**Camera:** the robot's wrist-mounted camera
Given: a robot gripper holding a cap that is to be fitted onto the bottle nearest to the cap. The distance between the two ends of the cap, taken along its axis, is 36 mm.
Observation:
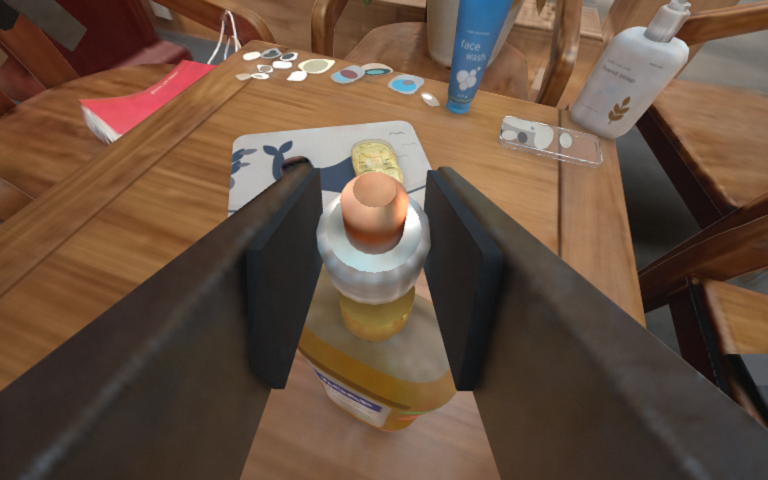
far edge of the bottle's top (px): [378, 255]
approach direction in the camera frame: [-0.05, 0.57, 0.82]
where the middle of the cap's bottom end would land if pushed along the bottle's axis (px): [373, 267]
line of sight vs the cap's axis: 23.6 degrees
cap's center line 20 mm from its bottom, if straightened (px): [375, 217]
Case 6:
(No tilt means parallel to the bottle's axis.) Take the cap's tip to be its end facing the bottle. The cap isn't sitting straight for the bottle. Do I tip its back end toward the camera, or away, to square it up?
Away
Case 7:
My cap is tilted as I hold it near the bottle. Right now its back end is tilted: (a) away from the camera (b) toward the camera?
b
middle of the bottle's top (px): [376, 288]
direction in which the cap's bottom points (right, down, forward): [-0.03, 0.45, 0.89]
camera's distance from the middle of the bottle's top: 10.0 cm
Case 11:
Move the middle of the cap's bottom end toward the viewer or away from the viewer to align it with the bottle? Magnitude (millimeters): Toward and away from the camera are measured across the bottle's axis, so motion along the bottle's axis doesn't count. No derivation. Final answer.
toward, 7.6 mm
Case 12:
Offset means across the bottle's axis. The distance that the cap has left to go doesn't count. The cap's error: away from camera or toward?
Away from the camera.
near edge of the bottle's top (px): [375, 326]
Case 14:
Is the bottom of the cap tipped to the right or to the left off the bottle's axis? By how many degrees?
right, 0.6 degrees
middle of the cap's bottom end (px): [374, 256]
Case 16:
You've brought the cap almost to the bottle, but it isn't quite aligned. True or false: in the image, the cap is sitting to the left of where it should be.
True
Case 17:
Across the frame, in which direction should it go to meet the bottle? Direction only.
right
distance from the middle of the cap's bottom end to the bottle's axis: 7.7 mm
